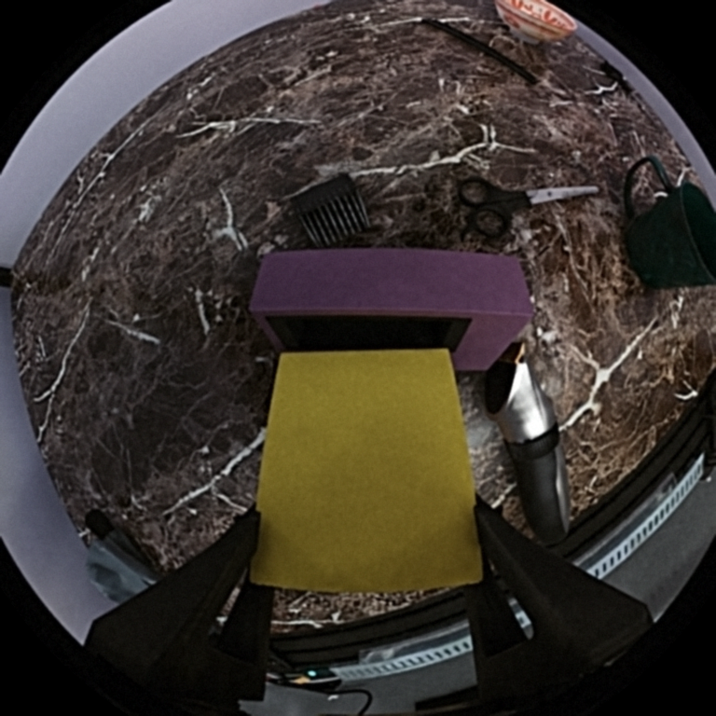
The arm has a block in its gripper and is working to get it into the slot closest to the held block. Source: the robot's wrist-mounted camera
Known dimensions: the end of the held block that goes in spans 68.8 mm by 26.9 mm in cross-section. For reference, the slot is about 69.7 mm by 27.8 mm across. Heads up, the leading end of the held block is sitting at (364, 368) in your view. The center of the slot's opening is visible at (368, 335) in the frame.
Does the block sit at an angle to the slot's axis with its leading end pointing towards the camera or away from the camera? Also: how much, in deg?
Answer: Away, 15°
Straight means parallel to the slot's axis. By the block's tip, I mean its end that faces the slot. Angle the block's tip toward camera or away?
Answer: toward
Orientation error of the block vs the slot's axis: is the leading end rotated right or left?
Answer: Left
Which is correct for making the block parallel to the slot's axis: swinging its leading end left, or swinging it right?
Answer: Right
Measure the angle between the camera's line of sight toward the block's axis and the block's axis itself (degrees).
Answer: 54°
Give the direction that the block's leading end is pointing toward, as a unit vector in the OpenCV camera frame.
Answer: [0.00, -0.79, 0.61]
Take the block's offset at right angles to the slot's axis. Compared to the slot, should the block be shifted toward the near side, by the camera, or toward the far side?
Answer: Toward the near side, 4 mm.
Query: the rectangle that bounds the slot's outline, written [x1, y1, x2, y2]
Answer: [283, 319, 452, 349]
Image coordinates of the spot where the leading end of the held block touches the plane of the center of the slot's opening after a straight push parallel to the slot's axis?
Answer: (366, 338)
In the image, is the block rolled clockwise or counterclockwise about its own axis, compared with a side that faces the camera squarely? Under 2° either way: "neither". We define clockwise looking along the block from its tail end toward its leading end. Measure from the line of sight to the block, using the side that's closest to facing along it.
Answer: neither
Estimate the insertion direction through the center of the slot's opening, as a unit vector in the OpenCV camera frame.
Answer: [0.05, -0.92, 0.39]
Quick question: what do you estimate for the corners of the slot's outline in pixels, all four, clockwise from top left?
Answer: (283, 319), (452, 321), (440, 349), (299, 347)
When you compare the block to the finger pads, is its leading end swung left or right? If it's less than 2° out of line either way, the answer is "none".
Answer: none
